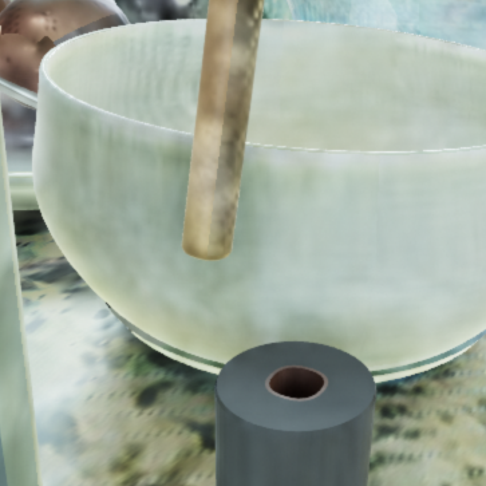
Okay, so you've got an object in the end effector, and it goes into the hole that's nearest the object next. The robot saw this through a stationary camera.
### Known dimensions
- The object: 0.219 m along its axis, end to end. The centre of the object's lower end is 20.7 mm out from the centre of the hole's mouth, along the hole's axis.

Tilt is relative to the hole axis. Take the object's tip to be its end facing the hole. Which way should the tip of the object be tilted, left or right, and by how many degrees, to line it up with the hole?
Right, 6.6 degrees
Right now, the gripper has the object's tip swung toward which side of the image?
Left
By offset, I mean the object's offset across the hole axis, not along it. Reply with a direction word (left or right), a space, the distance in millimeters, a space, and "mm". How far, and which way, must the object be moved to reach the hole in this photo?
right 11.0 mm
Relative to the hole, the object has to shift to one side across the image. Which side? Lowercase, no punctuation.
right
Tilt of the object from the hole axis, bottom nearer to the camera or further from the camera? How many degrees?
10.4° nearer
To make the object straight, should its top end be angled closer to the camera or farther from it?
It should be angled closer to the camera.
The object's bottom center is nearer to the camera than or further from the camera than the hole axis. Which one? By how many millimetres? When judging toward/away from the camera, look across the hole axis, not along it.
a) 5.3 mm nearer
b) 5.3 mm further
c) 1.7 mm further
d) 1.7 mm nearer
a
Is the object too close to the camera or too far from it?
Too close
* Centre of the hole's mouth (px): x=296, y=382
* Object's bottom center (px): x=205, y=255
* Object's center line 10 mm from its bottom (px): x=216, y=167
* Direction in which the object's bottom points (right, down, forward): [-0.18, 0.94, 0.27]
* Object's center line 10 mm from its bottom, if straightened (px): x=204, y=170
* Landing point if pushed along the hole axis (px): x=208, y=407
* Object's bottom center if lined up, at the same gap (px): x=303, y=238
